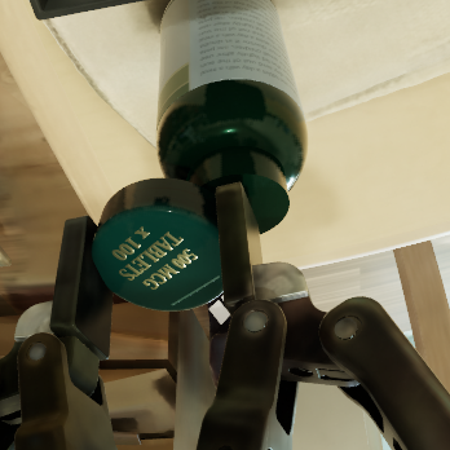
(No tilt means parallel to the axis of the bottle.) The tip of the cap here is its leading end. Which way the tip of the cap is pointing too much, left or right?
It points too much to the right.

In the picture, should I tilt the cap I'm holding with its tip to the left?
Yes

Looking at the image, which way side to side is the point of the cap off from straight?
Right

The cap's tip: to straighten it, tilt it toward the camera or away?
Toward, by 13°.

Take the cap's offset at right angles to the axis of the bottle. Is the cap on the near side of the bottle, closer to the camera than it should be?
No

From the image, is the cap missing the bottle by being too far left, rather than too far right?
Yes
